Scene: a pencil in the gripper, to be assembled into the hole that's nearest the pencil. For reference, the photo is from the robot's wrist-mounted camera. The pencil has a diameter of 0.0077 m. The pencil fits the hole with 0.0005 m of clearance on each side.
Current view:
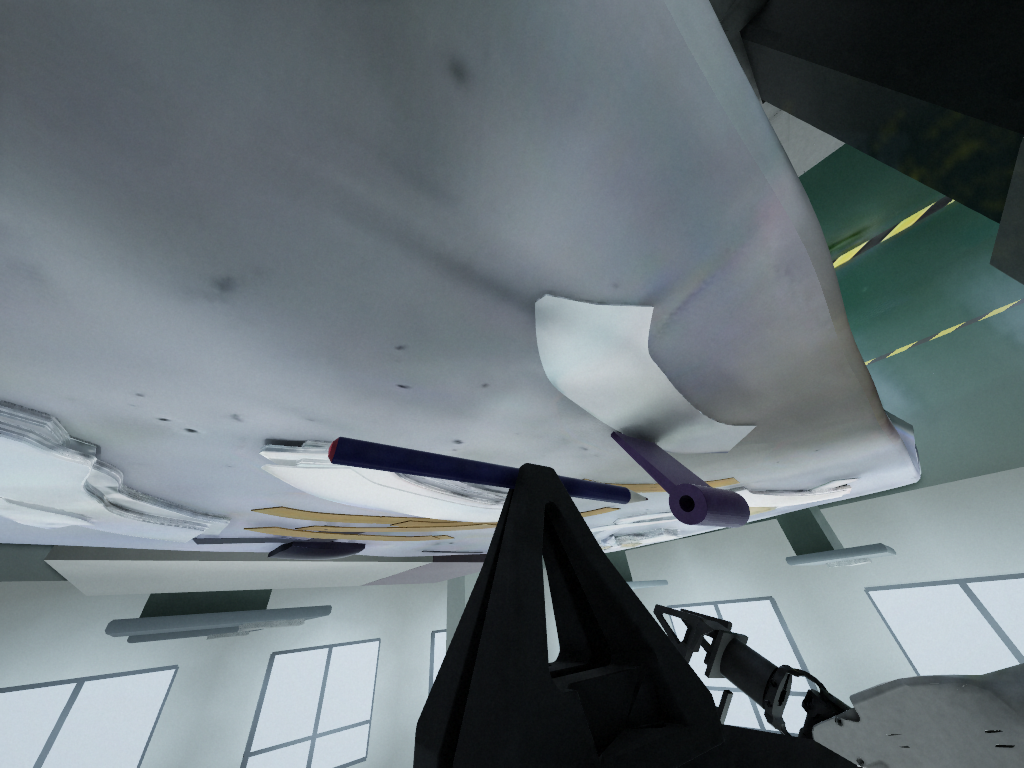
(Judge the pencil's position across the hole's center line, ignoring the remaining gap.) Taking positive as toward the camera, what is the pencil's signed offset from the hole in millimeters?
+2.3 mm
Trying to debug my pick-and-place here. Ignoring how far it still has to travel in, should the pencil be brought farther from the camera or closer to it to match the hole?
Farther
